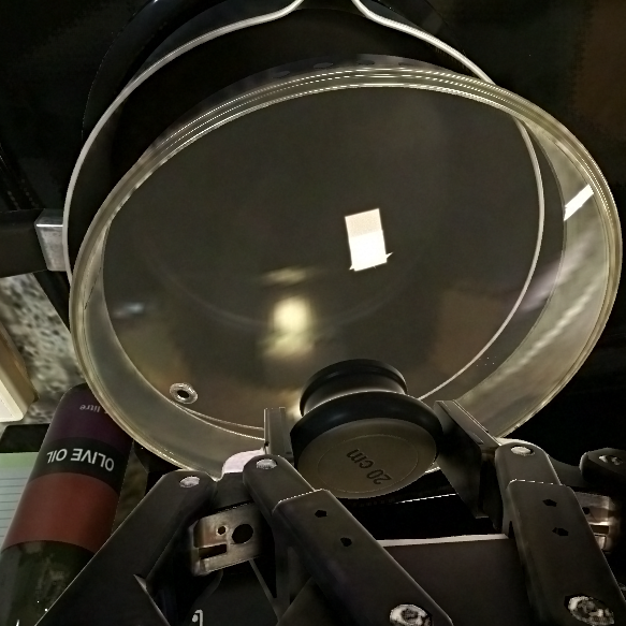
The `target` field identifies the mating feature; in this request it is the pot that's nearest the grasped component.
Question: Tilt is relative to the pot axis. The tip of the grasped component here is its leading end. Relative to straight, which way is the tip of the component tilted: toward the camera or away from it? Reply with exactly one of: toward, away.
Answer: toward
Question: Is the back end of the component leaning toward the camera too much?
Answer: No
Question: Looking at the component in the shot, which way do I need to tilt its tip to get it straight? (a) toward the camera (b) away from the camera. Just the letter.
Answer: b
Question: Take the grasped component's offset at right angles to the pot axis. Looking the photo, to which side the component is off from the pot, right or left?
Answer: Right
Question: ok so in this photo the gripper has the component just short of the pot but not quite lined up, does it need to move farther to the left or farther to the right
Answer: farther to the left
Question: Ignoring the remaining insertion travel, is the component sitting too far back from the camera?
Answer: Yes.
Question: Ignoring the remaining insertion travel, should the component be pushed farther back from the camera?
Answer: No.
